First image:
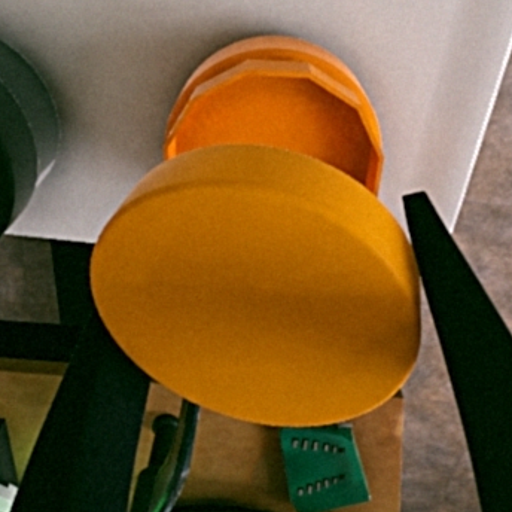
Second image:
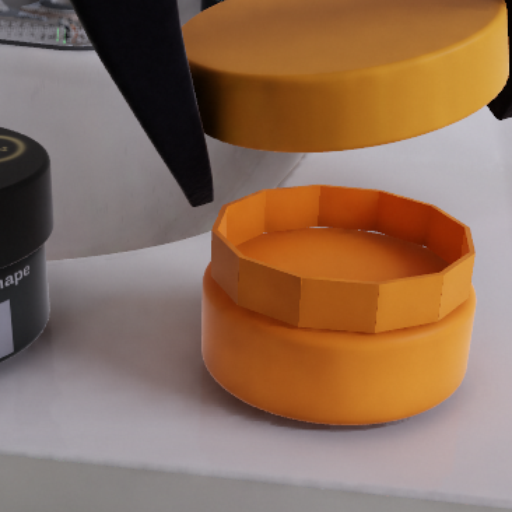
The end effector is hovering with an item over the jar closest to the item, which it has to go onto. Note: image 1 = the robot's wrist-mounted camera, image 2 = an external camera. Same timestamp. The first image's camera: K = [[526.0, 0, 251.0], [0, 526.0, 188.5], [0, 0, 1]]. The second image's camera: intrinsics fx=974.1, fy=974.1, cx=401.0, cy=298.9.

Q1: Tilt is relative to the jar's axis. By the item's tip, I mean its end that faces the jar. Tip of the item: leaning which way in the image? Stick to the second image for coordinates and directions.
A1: Right

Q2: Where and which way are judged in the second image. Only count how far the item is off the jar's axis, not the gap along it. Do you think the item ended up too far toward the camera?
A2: Yes

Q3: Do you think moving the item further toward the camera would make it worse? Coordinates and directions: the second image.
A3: Yes

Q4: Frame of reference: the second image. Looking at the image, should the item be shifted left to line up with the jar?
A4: No

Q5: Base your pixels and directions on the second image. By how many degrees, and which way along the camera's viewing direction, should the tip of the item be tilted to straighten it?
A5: 7° toward the camera

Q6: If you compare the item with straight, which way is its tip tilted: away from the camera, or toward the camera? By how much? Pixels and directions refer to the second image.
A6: Away from the camera, 7 degrees
